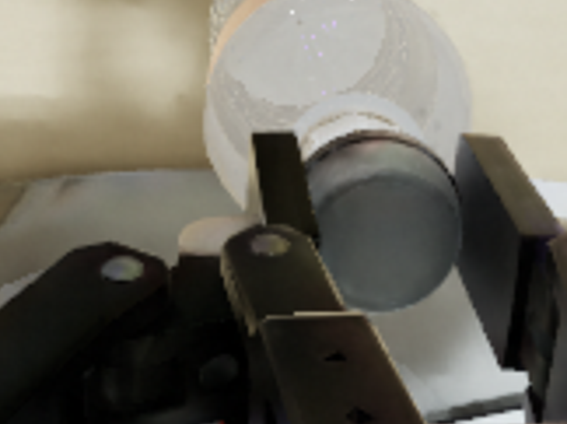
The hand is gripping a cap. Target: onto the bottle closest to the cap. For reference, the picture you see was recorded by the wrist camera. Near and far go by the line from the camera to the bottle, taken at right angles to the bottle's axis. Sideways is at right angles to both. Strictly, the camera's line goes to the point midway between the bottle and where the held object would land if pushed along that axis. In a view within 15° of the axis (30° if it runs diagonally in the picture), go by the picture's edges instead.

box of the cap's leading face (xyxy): [283, 129, 457, 291]

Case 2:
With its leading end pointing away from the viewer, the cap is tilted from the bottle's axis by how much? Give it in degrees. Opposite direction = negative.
-6.1

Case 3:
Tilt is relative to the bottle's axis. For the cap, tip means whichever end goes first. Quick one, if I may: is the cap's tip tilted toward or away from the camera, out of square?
Toward
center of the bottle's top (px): [360, 181]
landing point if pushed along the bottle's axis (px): [349, 159]

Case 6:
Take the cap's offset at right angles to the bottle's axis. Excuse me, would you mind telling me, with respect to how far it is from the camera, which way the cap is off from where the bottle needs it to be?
Too near the camera

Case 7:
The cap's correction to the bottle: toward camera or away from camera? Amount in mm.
Away from camera, 5.0 mm.
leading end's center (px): [370, 212]
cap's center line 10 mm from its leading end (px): [381, 240]
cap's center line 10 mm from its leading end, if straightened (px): [379, 234]
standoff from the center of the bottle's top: 30.5 mm
